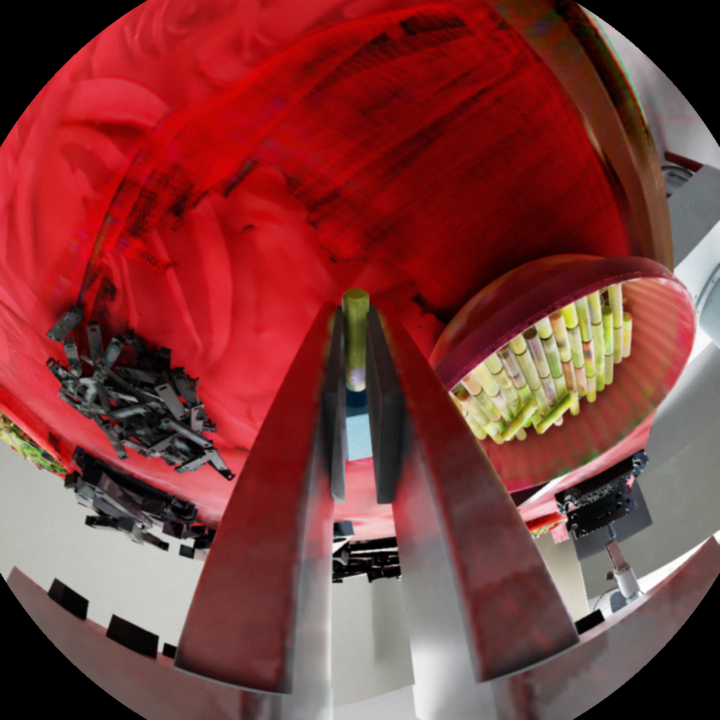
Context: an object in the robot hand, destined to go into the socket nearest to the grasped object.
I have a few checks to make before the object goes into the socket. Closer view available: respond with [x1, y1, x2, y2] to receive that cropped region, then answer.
[290, 310, 440, 460]
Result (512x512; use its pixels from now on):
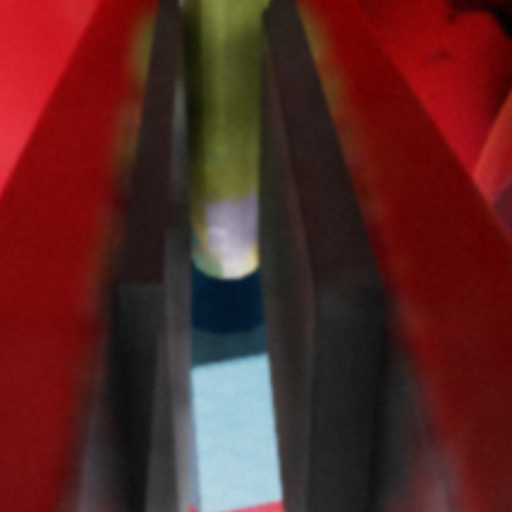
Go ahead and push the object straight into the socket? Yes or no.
Yes. It's lined up and straight, so slide it straight in.
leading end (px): [227, 256]
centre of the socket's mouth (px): [226, 285]
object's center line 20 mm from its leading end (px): [225, 107]
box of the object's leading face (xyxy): [191, 230, 262, 283]
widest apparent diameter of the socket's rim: 120 px
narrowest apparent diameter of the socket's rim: 94 px
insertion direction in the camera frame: [0.00, 0.72, 0.69]
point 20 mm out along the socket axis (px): [224, 145]
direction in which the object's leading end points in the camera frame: [0.00, 0.74, 0.68]
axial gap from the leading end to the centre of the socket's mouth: 2 mm
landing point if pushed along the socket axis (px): [227, 271]
